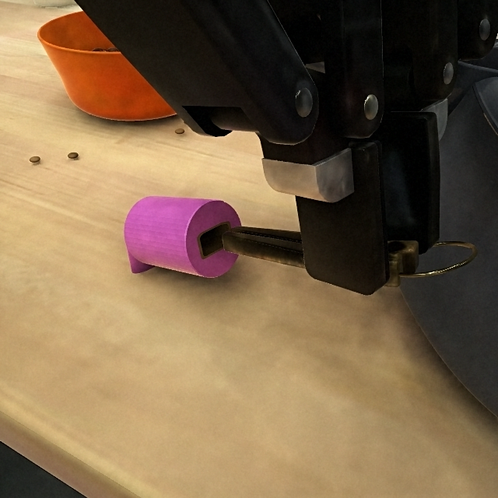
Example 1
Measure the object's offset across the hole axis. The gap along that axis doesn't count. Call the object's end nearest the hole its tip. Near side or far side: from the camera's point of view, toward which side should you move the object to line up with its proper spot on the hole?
Far side
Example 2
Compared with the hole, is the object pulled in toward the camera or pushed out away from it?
Pulled in
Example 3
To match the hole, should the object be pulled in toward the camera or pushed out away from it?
Pushed out
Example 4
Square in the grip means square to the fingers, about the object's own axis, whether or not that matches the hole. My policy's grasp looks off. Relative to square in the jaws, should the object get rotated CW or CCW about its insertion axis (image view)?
CCW
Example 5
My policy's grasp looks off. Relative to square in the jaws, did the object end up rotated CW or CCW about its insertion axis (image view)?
CW
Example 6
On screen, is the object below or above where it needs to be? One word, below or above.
above
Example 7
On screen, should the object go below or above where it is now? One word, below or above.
below
